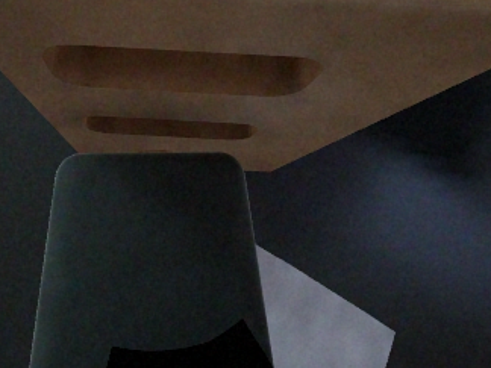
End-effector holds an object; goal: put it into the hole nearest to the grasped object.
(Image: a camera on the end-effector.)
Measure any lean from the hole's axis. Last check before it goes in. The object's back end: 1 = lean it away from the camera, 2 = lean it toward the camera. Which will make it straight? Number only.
1

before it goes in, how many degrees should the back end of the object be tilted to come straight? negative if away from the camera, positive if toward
-16°

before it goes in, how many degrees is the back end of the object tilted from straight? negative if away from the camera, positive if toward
+16°

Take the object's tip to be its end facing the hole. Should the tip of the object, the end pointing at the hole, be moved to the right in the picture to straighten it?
Yes

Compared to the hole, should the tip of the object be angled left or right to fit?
Right.

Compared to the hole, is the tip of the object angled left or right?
Left.

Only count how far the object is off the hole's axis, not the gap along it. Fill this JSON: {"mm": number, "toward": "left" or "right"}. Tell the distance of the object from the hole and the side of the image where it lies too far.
{"mm": 6.6, "toward": "left"}

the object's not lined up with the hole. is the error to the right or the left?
to the left

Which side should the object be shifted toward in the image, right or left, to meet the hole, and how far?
Right, 6.6 mm
